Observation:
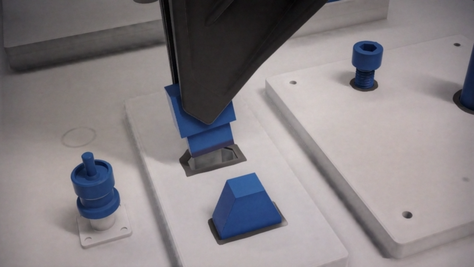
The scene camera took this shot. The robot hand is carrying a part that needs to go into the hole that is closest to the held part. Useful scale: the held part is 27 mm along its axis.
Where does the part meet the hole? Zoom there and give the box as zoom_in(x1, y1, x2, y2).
zoom_in(150, 100, 250, 200)
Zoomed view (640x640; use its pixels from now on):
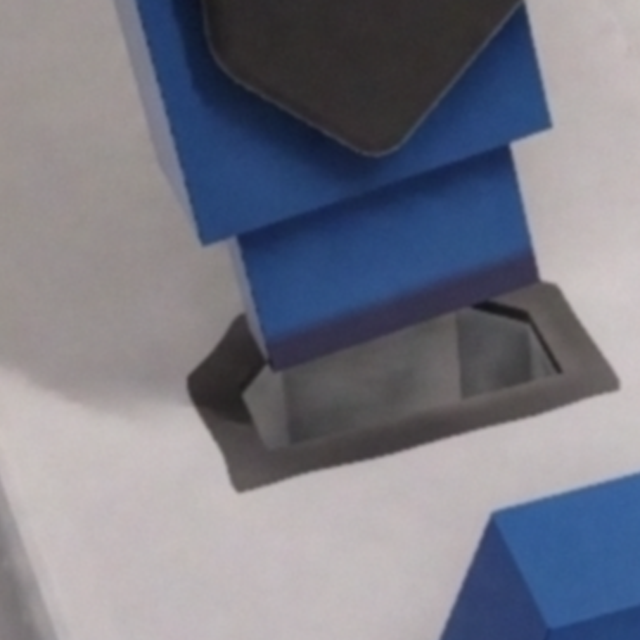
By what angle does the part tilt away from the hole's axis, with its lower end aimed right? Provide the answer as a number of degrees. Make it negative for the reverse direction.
8
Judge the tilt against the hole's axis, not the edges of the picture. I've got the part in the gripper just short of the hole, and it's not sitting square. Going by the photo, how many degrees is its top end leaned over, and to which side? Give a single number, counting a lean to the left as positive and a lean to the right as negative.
8°
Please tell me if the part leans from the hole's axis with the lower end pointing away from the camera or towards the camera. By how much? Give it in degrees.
9° towards
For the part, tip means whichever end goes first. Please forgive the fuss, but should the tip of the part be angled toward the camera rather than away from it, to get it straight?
No
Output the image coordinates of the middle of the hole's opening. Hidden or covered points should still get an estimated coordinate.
(391,362)
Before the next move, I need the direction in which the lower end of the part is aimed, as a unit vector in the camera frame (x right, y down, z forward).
[0.19, 0.86, 0.47]
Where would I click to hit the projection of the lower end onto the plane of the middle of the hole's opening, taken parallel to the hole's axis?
(395,361)
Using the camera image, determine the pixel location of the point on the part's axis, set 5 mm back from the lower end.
(372,226)
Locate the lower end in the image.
(390,299)
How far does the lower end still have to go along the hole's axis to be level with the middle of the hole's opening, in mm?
5 mm
